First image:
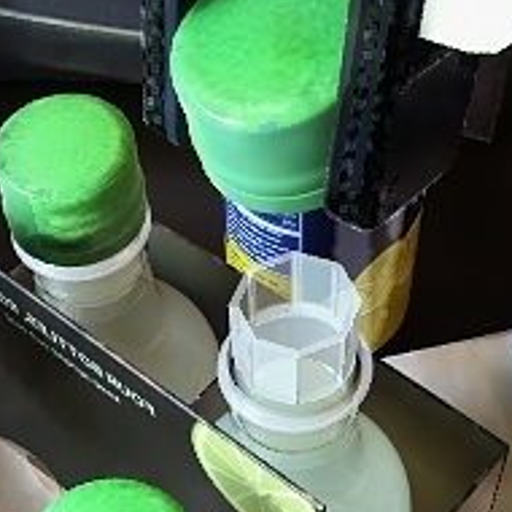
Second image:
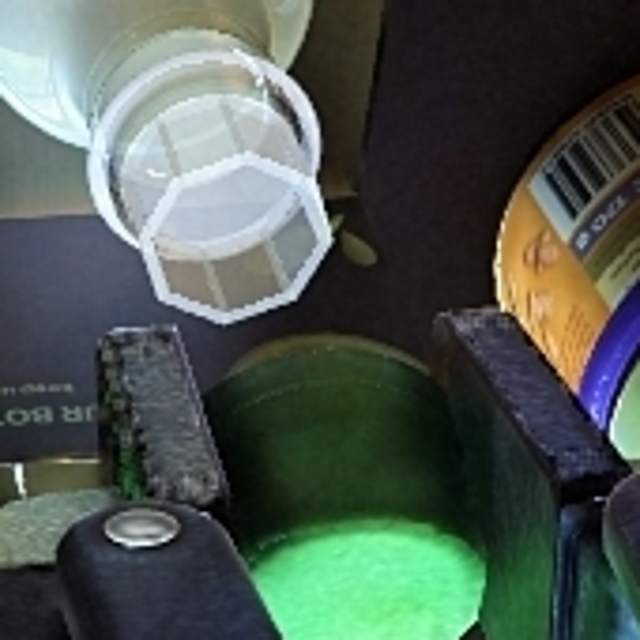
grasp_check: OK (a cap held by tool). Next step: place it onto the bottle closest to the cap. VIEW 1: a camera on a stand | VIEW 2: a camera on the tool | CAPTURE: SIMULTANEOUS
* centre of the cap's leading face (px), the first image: (295,128)
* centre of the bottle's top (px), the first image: (295,302)
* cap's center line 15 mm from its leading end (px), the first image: (274,51)
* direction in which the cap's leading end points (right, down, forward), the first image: [0.28, 0.31, 0.91]
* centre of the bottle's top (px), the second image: (235,239)
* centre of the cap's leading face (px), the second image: (311,447)
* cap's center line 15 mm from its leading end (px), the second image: (339,585)
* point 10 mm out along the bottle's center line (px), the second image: (255,290)
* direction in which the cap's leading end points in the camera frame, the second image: [-0.08, -0.72, 0.69]
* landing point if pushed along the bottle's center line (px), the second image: (232,237)
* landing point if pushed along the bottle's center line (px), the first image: (294,300)

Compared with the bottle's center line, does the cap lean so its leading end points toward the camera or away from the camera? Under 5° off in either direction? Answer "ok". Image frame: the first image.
away

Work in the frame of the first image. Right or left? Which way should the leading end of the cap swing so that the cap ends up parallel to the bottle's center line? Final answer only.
left

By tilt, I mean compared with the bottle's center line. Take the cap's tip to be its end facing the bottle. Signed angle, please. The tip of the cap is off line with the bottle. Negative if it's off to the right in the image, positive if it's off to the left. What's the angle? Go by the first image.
-10°

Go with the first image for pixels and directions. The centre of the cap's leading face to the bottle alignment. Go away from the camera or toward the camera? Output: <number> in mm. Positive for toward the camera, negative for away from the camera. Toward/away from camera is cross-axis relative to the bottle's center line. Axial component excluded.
0
